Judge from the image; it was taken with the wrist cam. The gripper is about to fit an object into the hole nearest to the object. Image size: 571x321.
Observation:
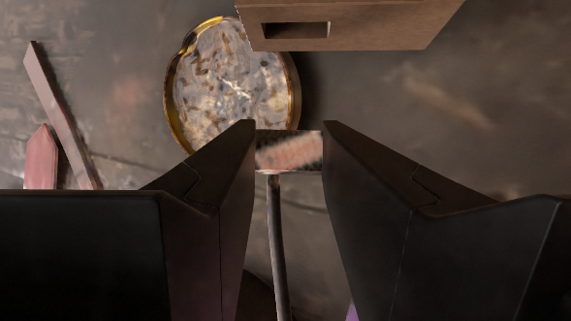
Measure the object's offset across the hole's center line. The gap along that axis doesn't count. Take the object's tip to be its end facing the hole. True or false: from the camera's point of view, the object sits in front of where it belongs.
True

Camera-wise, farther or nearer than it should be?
Nearer

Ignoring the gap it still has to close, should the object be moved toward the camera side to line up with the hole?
No

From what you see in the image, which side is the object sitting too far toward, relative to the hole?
The left

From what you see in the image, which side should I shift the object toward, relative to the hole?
The right

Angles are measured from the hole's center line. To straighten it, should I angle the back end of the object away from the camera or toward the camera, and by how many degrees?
Away from the camera, 3.9 degrees
